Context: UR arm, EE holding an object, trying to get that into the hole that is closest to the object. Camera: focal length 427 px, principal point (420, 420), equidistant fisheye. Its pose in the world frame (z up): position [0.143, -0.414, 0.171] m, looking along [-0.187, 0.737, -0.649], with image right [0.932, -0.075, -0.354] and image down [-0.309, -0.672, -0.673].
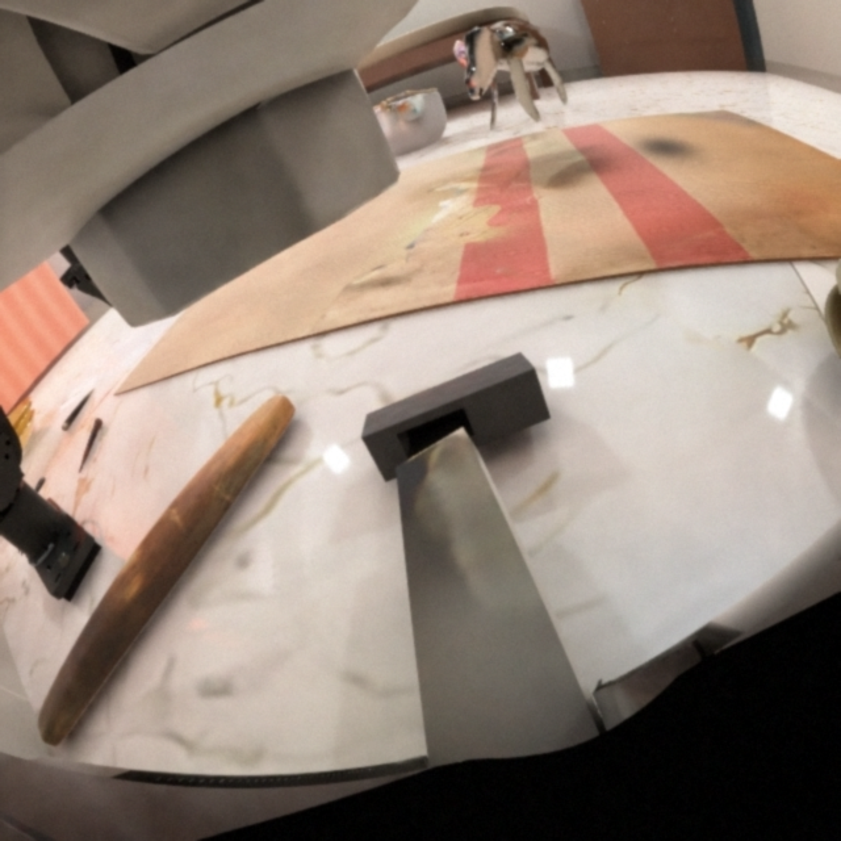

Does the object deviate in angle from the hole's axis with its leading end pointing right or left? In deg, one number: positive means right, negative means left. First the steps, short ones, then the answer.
Leading end at (437, 459)
50 mm back along its center line: (456, 527)
If it were straight, that would be at (444, 531)
The difference has a component of 12.2 px right
At about 2.99 px/mm, that's 12.2 / 2.99 = 4.1 mm
Its back end leans asin(4.1 / 50) = 5° that way, so its leading end points left
=> -5
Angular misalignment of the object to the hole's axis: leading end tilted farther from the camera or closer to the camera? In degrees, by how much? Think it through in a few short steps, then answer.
Leading end at (437, 459)
50 mm back along its center line: (456, 527)
If it were straight, that would be at (444, 531)
The difference has a component of 1.9 px closer to the camera
At about 2.3 px/mm, that's 1.9 / 2.3 = 0.8 mm
Its back end leans asin(0.8 / 50) = 1° that way, so its leading end points farther from the camera
=> Farther, 1 degree
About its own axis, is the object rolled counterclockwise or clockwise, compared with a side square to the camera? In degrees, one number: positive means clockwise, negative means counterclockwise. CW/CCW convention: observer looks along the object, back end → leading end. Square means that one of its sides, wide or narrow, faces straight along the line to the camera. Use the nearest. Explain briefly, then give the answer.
Across its leading end, its midline runs from (404, 478) to (470, 439)
Square to the camera, that would run from (399, 469) to (474, 448)
So it's rolled about 17° counterclockwise
=> -17
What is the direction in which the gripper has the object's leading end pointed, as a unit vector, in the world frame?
[-0.15, 0.94, -0.31]
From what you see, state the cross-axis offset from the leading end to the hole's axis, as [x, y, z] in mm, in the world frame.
[0.5, 0.1, 0.1]
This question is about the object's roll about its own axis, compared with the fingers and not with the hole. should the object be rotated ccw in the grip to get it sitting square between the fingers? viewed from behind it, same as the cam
no
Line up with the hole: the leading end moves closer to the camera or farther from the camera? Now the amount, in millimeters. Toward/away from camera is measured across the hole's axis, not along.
Closer, 0.3 mm
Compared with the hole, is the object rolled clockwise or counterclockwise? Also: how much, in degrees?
Counterclockwise, 9 degrees
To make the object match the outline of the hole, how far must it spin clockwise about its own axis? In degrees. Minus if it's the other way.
9
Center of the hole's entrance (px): (435, 434)
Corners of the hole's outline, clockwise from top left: (396, 434), (463, 407), (474, 434), (409, 460)
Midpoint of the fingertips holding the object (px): (520, 750)
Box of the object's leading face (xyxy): [395, 426, 478, 490]
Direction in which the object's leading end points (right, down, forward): [-0.10, -0.38, 0.92]
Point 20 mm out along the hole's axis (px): (437, 454)
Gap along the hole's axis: 23.9 mm
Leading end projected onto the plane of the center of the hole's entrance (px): (434, 435)
